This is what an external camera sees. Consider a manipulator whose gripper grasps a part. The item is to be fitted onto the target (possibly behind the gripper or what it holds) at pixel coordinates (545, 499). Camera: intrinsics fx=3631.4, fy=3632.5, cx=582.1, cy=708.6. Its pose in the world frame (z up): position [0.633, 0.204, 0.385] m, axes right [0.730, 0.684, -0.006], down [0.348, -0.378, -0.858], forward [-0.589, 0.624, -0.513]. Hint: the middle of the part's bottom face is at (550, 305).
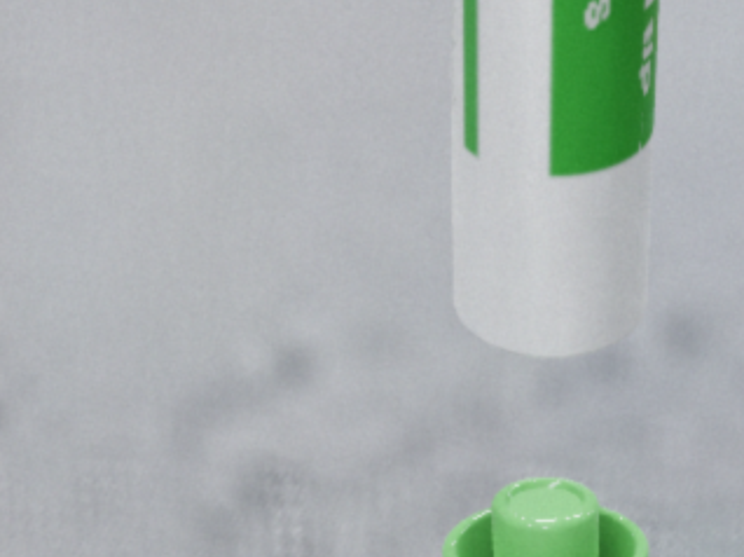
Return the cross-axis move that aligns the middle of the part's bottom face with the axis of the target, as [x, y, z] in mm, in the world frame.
[1.1, -2.0, 0.0]
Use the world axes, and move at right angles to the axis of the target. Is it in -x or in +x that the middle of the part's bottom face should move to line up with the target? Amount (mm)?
+x, 1.1 mm
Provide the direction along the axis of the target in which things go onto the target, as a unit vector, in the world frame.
[0.00, 0.00, -1.00]
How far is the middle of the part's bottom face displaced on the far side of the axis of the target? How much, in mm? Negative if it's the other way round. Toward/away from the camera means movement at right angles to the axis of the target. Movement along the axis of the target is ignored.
+2.2
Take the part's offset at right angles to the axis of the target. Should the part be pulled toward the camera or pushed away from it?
pulled
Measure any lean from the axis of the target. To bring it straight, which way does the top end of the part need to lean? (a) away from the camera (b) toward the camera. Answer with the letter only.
a
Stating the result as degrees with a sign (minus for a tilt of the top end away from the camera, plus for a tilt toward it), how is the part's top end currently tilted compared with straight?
+11°
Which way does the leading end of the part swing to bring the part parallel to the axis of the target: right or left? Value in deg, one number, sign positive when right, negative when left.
+1
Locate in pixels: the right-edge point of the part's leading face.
(646, 306)
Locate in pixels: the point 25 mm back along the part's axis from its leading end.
(553, 58)
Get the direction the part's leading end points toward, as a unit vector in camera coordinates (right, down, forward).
[-0.02, 0.75, 0.67]
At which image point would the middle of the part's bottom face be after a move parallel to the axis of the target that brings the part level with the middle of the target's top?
(552, 487)
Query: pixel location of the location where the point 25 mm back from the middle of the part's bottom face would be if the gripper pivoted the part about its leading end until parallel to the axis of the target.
(547, 33)
